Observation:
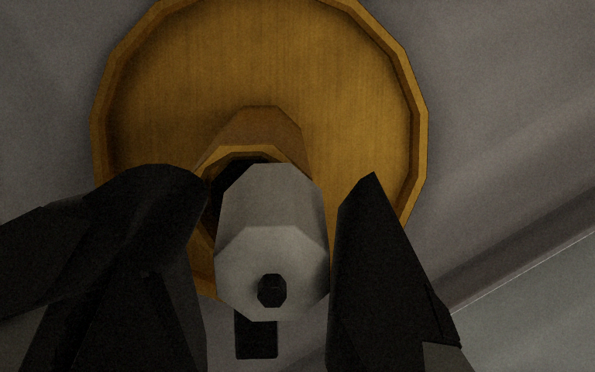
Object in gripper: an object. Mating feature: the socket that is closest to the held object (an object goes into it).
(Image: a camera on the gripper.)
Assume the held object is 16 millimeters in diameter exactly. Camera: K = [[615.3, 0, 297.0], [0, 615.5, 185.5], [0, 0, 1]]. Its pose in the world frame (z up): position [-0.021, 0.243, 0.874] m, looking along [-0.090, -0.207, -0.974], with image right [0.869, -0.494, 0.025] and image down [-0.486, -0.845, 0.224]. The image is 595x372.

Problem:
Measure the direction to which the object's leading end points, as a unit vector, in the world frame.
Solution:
[0.12, 0.21, -0.97]
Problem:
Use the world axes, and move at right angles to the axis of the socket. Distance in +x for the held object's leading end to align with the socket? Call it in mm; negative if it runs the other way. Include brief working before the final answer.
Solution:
Move right ≈ -4.6 mm, along [0.87, -0.49, 0.00]
Move down in the image ≈ 2.6 mm, along [-0.49, -0.87, 0.00]
x: -4.6 × 0.87 + 2.6 × -0.49 = -5.3 mm
Final answer: -5.3
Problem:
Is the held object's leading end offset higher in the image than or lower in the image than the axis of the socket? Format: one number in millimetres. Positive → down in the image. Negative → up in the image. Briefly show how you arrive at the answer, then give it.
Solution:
Leading end at (273, 200), socket at (248, 207)
Gap along the axis ≈ 5.3 mm
Pushed straight in, it lands at (274, 192)
Its miss has a component of 13.9 px up in the image
Scale that way ≈ 5.42 px/mm
Offset = 13.9 / 5.42 = 2.6 mm
Final answer: -2.6
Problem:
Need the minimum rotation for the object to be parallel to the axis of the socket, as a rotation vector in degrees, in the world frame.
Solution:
[-12, 7, 0]
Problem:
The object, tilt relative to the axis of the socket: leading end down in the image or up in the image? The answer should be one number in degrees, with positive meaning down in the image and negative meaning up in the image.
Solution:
-14
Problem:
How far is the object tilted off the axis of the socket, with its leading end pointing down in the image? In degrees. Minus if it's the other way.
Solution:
-14
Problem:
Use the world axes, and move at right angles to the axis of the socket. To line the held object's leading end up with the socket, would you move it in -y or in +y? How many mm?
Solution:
0.0 mm
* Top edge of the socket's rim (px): (247, 153)
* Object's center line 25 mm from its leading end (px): (272, 289)
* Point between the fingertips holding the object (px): (274, 209)
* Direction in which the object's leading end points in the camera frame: [-0.02, -0.46, 0.89]
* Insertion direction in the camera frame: [-0.02, -0.22, 0.97]
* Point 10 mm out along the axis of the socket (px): (245, 222)
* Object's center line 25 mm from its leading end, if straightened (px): (271, 247)
